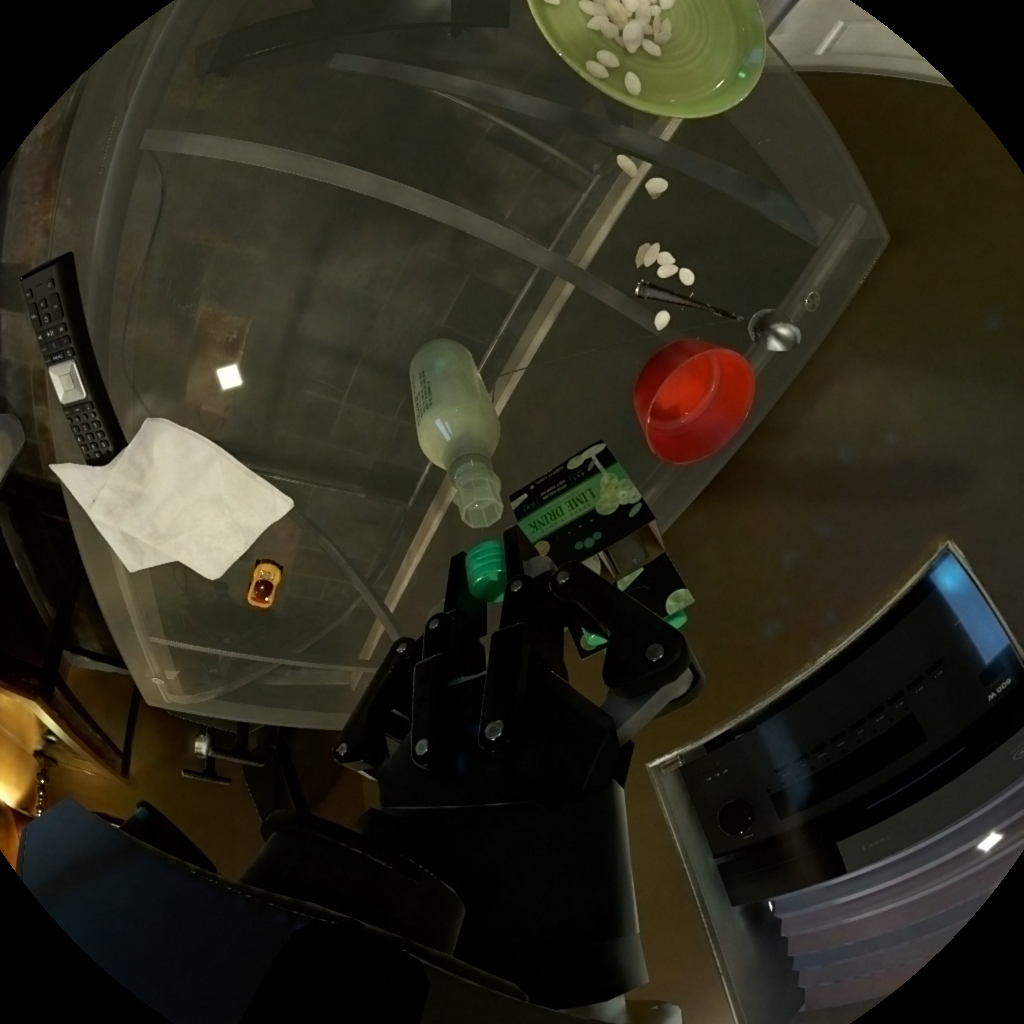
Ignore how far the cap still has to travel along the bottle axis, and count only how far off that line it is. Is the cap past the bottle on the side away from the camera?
Yes
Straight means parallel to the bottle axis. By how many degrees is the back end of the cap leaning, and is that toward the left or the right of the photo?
6°, toward the left.
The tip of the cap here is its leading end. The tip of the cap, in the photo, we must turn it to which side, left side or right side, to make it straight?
left
